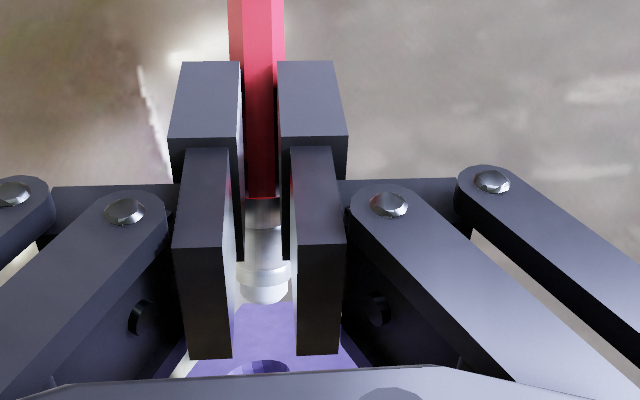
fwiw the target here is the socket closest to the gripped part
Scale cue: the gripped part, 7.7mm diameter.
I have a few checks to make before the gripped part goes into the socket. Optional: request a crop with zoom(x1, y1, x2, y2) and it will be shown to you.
zoom(140, 10, 530, 400)
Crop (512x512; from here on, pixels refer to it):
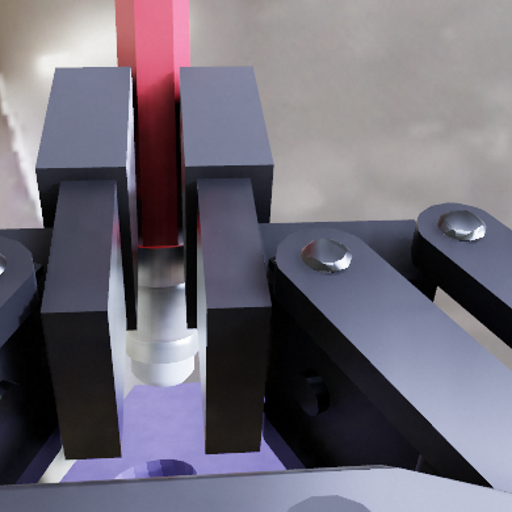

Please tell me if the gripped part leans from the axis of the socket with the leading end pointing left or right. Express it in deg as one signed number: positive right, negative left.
-9

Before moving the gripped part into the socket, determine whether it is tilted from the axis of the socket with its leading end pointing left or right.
Left

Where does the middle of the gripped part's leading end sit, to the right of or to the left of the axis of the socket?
Right

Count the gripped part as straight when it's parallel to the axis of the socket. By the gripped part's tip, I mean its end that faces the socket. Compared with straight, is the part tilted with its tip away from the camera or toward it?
It's tilted with its tip away from the camera.

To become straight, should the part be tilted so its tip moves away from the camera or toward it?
It should be tilted so its tip moves toward the camera.
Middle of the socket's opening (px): (151, 484)
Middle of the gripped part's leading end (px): (163, 376)
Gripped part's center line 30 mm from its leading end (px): (154, 94)
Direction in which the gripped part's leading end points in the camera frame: [0.00, 0.96, 0.28]
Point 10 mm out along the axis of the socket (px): (134, 403)
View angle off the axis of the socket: 60 degrees
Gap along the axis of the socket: 12 mm
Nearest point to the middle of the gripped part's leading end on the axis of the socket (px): (129, 383)
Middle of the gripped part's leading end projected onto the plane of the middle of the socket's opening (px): (183, 476)
